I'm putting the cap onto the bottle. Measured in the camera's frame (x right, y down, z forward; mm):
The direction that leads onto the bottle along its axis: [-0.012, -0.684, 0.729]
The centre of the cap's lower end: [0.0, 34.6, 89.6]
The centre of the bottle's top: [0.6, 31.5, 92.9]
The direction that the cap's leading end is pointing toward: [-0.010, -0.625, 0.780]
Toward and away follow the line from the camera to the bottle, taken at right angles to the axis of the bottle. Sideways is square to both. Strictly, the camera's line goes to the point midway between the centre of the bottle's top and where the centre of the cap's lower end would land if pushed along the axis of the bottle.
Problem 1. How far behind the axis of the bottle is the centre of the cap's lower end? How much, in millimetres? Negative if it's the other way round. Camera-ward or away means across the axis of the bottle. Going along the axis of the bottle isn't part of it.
0.0

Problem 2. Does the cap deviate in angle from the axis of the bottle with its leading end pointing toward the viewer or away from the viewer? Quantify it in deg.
Away, 4°

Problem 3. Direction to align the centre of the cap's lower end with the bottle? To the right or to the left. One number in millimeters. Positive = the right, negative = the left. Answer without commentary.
0.6

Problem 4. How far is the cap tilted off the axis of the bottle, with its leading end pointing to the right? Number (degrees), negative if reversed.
0
